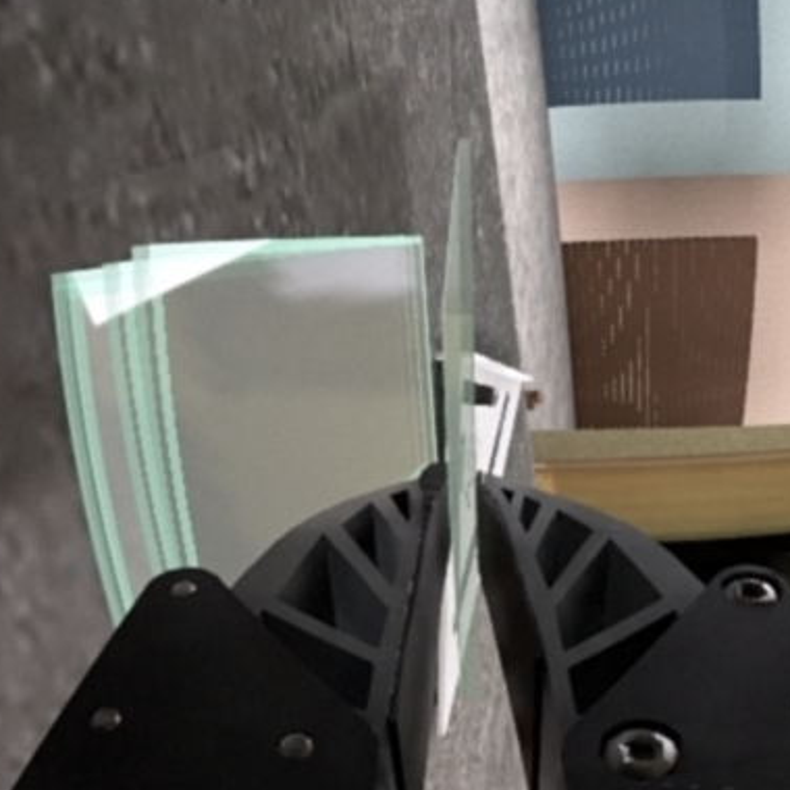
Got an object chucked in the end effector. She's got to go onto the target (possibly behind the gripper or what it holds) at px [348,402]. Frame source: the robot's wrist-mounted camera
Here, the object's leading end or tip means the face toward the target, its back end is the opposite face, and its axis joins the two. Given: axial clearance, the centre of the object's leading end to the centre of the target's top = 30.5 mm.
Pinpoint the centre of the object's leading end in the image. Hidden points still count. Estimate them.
[456, 351]

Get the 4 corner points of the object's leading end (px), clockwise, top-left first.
[458, 138], [461, 363], [461, 710], [442, 314]

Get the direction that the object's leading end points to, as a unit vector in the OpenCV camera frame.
[-1.00, 0.01, -0.05]

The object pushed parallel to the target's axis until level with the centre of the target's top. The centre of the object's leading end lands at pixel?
[348, 353]

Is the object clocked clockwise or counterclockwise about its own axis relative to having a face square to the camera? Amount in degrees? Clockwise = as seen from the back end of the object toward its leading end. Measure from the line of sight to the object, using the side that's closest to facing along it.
Counterclockwise, 26.3 deg

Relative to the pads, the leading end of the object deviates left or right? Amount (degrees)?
Can't tell exactly from this view: probably between 109.0 deg left and 77.0 deg left. A closer look or another angle would help.

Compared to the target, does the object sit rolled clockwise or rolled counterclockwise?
Counterclockwise

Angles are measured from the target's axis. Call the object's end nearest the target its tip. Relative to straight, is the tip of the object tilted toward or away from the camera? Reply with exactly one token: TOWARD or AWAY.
TOWARD

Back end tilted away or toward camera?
away
